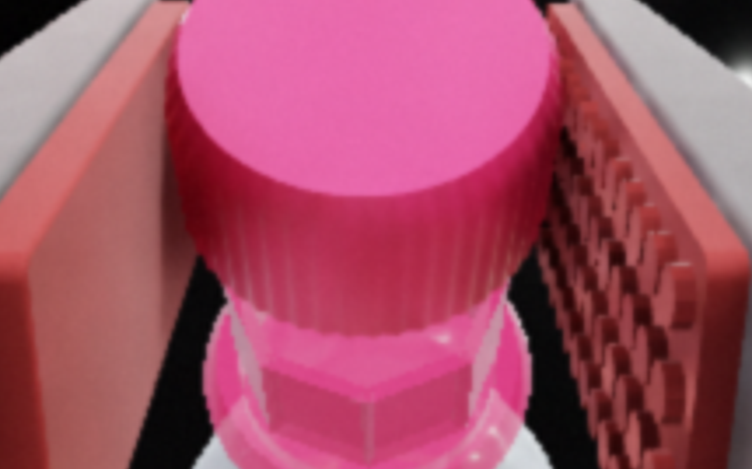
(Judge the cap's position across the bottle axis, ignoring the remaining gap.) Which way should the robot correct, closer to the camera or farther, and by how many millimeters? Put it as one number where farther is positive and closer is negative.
-3.6 mm
